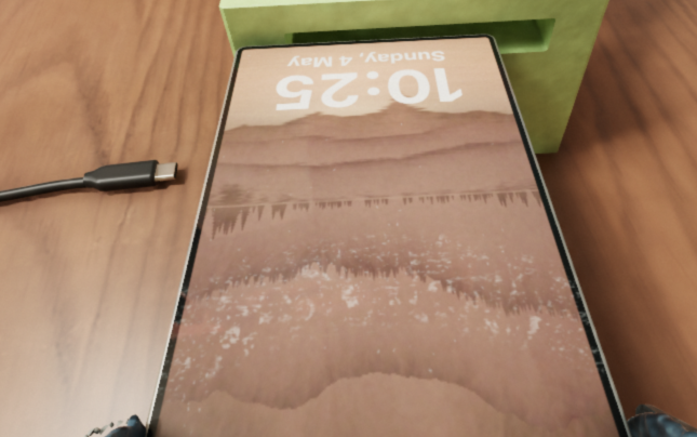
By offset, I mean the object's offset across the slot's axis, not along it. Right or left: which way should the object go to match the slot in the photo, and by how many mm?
Right, 16 mm
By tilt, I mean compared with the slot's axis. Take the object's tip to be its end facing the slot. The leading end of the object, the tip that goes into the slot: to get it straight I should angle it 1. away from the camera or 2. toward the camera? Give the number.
2
